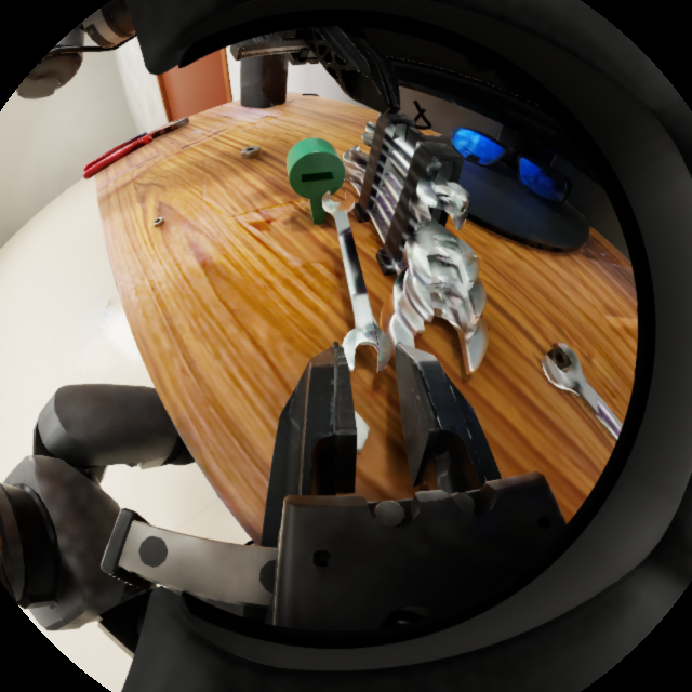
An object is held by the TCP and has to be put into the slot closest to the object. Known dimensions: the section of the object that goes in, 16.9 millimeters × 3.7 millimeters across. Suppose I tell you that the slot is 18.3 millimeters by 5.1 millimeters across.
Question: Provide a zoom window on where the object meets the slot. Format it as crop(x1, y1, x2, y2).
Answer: crop(260, 160, 390, 290)
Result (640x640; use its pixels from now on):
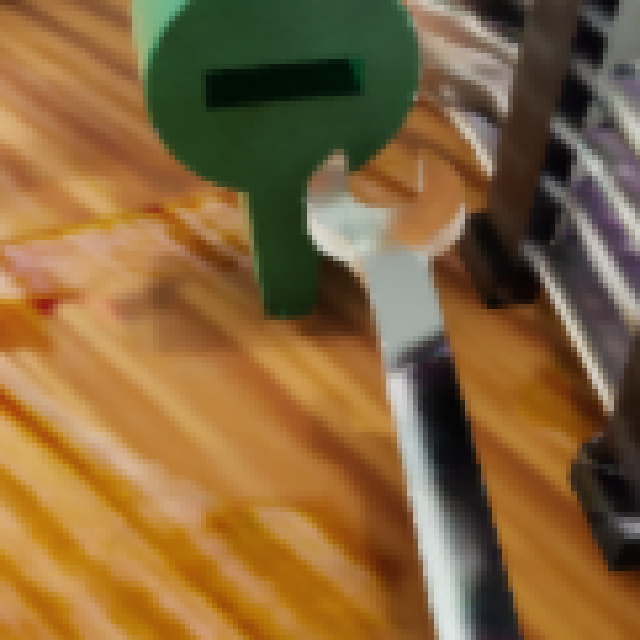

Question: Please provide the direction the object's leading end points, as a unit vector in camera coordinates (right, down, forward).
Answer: [-0.15, -0.93, 0.34]

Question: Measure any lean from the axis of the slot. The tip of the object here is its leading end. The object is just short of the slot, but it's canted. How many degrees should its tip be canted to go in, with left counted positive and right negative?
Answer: +6°

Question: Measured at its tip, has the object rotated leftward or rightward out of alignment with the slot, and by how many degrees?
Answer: Rightward, 6°

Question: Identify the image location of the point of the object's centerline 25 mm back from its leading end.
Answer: [410, 314]

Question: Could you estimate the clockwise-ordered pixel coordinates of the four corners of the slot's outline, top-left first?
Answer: [203, 72], [364, 56], [363, 93], [206, 109]

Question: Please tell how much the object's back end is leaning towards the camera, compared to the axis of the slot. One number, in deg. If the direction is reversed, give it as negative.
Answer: -7

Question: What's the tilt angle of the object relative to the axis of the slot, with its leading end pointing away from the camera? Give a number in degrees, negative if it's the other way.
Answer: -7

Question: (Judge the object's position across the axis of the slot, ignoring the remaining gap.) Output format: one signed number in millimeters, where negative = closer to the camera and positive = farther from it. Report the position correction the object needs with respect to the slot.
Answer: -7

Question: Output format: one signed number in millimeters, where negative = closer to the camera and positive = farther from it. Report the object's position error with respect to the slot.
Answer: 7

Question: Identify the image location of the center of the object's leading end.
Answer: [377, 160]

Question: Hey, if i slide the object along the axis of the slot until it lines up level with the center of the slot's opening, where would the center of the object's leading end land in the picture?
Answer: [357, 110]

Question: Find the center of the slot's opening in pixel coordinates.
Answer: [284, 82]
